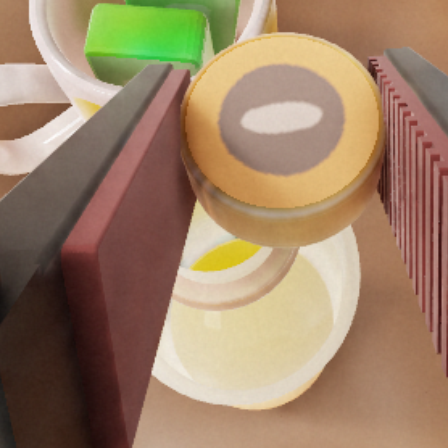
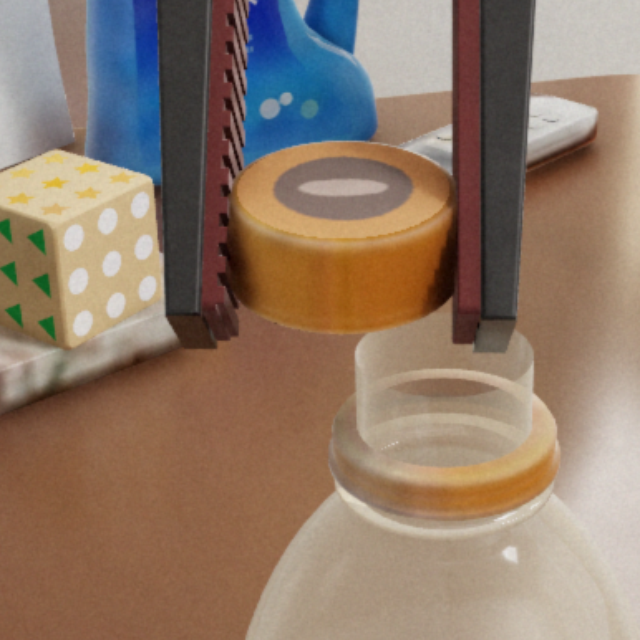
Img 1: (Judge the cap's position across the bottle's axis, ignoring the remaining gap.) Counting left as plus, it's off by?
-14.5 mm

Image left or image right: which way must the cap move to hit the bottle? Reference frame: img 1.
Image left

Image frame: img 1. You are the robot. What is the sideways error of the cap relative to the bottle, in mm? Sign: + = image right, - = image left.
+14.5 mm

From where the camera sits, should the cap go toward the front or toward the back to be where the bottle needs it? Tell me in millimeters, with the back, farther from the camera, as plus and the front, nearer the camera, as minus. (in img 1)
-0.9 mm

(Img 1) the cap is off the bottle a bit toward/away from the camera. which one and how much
away, 0.9 mm

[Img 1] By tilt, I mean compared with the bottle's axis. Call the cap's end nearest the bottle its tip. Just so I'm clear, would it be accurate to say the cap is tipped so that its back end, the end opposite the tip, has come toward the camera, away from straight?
No
